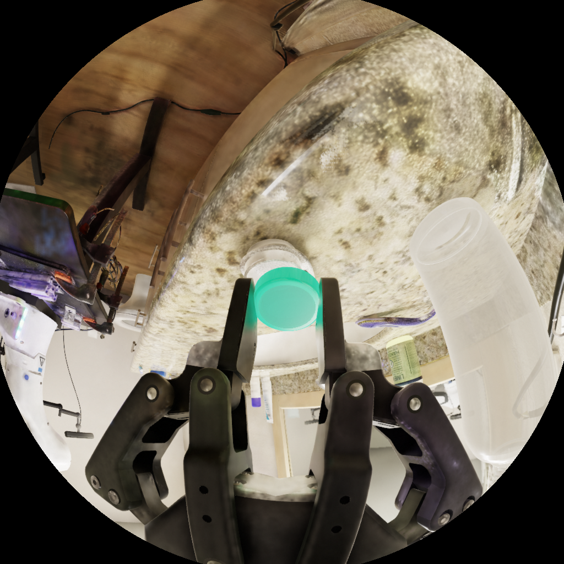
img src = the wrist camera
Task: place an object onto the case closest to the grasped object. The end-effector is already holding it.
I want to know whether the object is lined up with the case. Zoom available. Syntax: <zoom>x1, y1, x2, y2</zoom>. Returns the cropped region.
<zoom>200, 210, 360, 370</zoom>
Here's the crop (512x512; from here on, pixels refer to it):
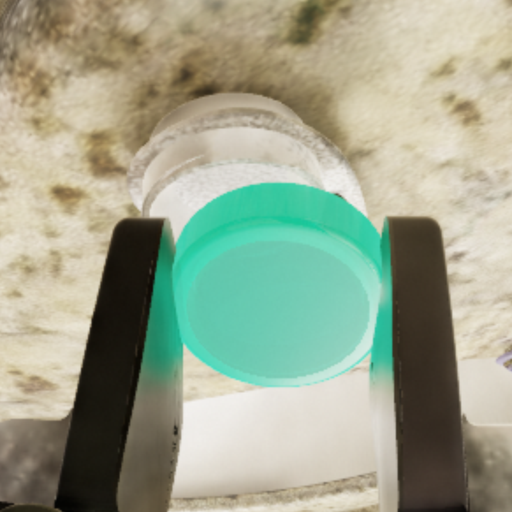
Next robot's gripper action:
Swing the object's back end 8° right and 26° away from the camera, pivoting on its leading end. Move the object 5.6 mm left and 1.1 mm towards the camera. Then push it straight on.
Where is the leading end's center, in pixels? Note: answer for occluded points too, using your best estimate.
(280, 275)
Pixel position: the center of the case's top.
(235, 215)
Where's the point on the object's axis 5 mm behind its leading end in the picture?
(278, 298)
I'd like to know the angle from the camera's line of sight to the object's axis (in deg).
38°
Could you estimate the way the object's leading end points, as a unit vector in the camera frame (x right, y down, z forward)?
[0.06, -0.56, 0.83]
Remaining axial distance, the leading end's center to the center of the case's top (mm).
10.2 mm
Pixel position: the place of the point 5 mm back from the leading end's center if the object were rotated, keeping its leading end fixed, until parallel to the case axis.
(284, 307)
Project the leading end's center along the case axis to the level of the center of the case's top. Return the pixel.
(272, 215)
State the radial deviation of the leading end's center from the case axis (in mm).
5.7 mm
